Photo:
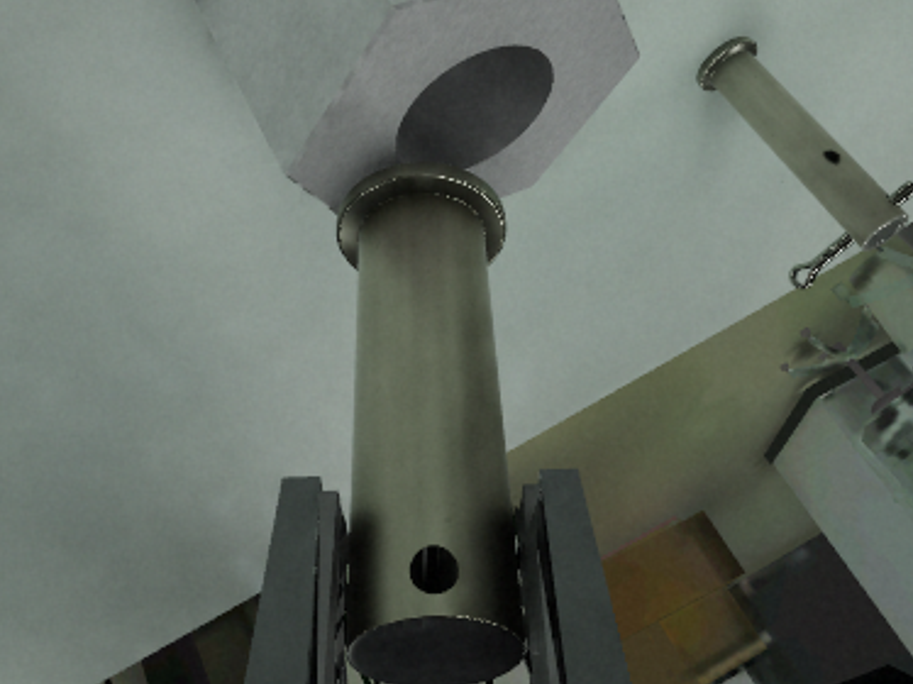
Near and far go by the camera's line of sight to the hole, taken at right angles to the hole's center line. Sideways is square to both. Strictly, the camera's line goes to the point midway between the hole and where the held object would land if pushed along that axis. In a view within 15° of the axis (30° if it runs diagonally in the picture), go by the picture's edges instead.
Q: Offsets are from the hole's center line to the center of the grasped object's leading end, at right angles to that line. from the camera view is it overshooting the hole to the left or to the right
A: to the left
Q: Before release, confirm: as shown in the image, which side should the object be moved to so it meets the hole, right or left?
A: Right
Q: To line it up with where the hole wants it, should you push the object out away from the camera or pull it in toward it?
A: Pull in
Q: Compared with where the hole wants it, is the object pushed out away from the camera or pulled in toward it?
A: Pushed out
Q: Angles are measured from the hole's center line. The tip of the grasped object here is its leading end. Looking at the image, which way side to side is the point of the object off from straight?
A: Right
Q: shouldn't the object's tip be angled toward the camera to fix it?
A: yes
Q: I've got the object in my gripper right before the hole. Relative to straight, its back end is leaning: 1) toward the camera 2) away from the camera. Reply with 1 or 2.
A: 1
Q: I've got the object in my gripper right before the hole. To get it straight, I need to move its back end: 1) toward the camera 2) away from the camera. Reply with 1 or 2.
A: 2
